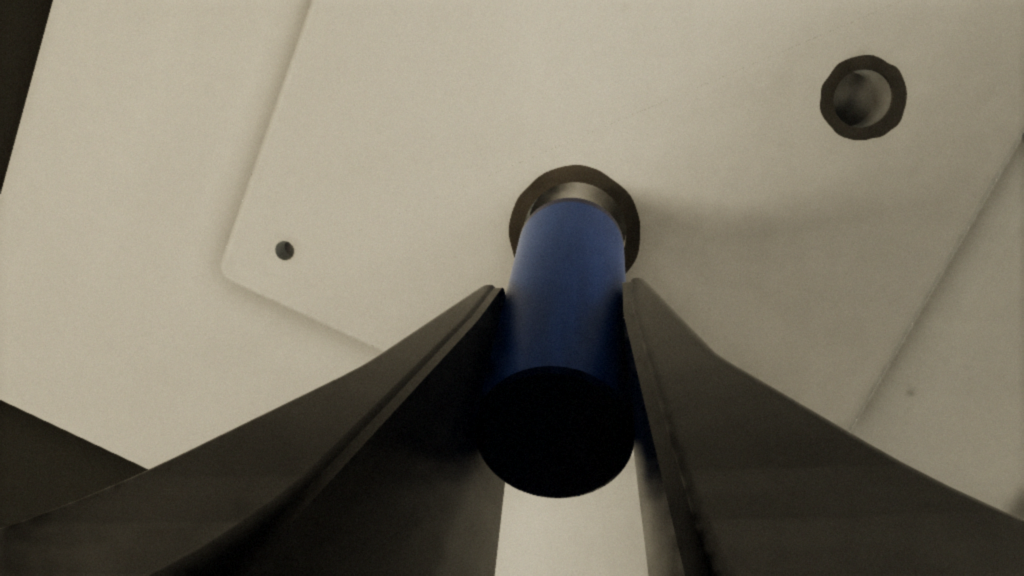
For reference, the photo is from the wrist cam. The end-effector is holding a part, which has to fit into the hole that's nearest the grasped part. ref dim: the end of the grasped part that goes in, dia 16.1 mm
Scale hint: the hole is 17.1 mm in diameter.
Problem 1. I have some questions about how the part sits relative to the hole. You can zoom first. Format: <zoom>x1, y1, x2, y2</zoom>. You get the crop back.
<zoom>400, 100, 780, 480</zoom>
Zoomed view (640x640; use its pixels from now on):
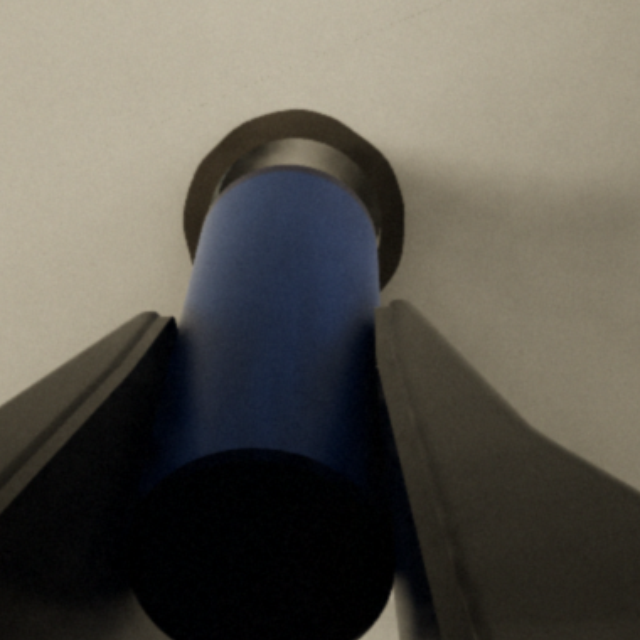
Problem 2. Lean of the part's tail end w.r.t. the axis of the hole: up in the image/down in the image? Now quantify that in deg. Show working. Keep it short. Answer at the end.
Leading end at [288, 245]
30 mm back along its center line: [271, 404]
If it were straight, that would be at [263, 311]
The difference has a component of 95.6 px down in the image
At about 13.59 px/mm, that's 95.6 / 13.59 = 7.0 mm
Its tail end leans asin(7.0 / 30) = 13° that way, so its leading end points up in the image
Answer: 13° down
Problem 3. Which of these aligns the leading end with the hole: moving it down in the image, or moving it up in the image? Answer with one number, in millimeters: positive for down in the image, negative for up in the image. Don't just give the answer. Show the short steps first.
Leading end at [288, 245], hole at [293, 225]
Gap along the axis ≈ 9.9 mm
Pushed straight in, it lands at [294, 230]
Its miss has a component of 4.5 px down in the image
Scale that way ≈ 10.05 px/mm
Offset = 4.5 / 10.05 = 0.4 mm
Answer: -0.4
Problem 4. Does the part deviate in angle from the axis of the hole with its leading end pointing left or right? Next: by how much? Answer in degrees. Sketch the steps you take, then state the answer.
Leading end at [288, 245]
30 mm back along its center line: [271, 404]
If it were straight, that would be at [263, 311]
The difference has a component of 8.3 px right
At about 13.97 px/mm, that's 8.3 / 13.97 = 0.6 mm
Its tail end leans asin(0.6 / 30) = 1° that way, so its leading end points left
Answer: 1° left
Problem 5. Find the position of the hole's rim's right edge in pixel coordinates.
[381, 227]
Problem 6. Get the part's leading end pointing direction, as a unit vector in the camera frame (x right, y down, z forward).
[0.10, -0.43, 0.90]
